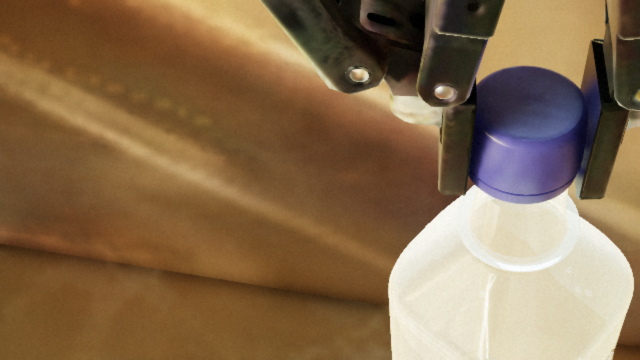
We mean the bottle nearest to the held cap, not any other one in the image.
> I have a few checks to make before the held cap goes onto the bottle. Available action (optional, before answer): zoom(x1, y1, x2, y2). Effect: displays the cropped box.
zoom(400, 30, 610, 240)
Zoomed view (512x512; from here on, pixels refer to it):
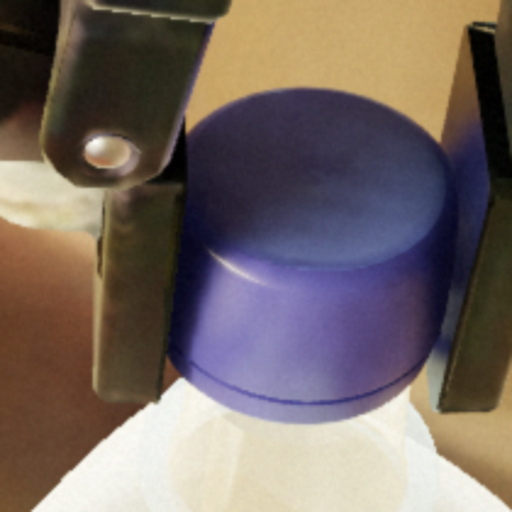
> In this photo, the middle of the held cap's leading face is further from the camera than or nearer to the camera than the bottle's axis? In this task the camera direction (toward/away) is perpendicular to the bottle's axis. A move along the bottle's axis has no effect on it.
Further
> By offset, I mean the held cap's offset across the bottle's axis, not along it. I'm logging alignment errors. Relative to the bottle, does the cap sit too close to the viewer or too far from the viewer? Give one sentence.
It sits too far from the viewer.
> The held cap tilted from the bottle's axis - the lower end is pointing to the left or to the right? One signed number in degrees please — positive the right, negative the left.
-1
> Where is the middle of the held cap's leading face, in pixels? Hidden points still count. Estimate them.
[291, 322]
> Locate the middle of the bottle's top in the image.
[300, 358]
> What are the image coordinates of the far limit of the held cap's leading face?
[304, 223]
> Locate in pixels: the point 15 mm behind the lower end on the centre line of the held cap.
[307, 224]
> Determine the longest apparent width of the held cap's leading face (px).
282
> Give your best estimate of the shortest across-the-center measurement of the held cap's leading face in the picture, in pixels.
206
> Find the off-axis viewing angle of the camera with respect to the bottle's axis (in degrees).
40
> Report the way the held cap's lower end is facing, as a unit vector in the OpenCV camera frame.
[0.07, 0.64, 0.77]
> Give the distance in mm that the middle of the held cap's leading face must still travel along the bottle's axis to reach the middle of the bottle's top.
2.6 mm
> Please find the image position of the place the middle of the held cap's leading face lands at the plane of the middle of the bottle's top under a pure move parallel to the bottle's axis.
[289, 338]
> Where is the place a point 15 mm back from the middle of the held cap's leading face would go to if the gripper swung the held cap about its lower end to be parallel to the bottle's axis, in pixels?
[303, 225]
